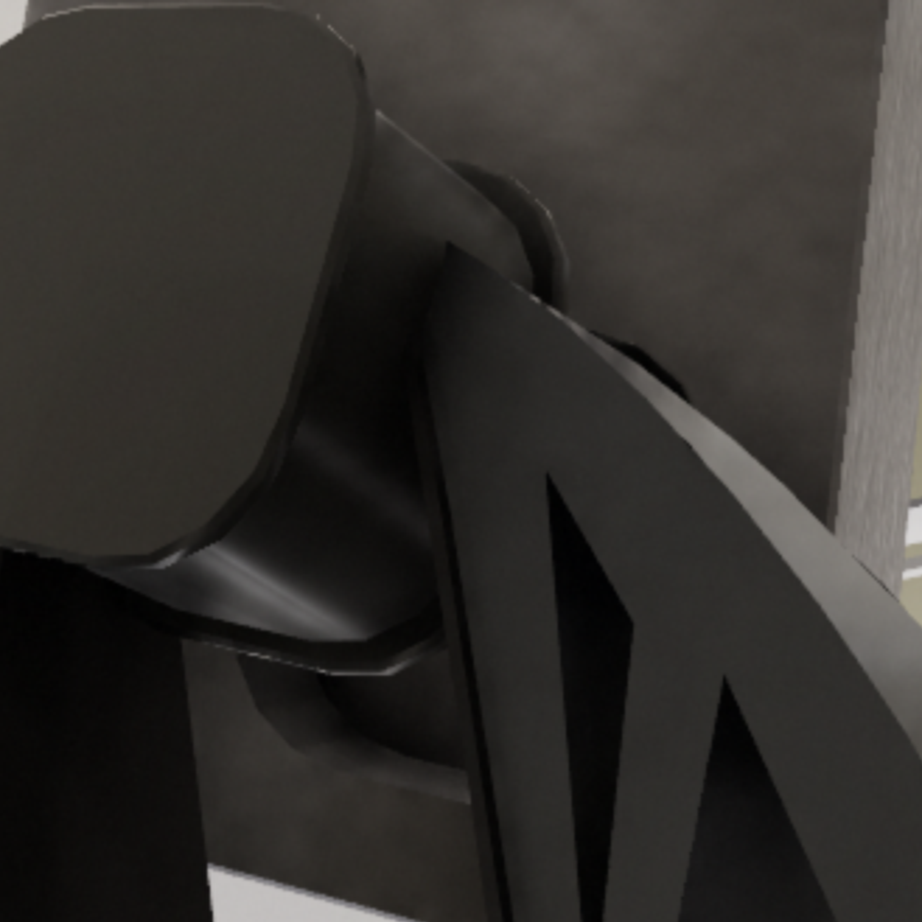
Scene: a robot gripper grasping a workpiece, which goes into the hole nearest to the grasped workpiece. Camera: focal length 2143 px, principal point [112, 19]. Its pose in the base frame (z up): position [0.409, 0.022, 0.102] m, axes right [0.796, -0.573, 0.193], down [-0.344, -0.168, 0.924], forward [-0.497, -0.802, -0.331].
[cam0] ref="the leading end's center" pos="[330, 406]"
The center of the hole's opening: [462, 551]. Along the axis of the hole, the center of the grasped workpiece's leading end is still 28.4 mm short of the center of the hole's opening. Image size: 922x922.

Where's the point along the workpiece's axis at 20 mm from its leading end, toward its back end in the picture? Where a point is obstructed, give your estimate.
[102, 267]

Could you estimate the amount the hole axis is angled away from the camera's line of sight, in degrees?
17.7°

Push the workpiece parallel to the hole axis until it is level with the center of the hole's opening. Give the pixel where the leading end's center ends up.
[489, 432]

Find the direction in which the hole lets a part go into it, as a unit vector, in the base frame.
[-0.15, -0.99, 0.00]

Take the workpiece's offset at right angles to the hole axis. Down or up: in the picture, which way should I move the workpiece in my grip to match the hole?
down

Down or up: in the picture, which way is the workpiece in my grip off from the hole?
up

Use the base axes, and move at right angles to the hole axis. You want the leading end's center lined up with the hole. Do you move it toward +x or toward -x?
-x

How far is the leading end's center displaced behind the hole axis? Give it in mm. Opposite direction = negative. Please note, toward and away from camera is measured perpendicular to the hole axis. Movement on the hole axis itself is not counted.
-1

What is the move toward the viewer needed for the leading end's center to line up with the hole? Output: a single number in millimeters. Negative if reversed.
-1

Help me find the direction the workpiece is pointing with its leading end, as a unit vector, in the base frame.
[-0.01, -0.95, 0.31]

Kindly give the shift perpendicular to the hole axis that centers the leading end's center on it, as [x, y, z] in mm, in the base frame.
[-3.6, 0.5, 6.8]

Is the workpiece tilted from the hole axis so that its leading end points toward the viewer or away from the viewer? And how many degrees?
toward, 13.2°

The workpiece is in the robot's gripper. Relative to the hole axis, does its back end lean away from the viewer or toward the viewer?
away
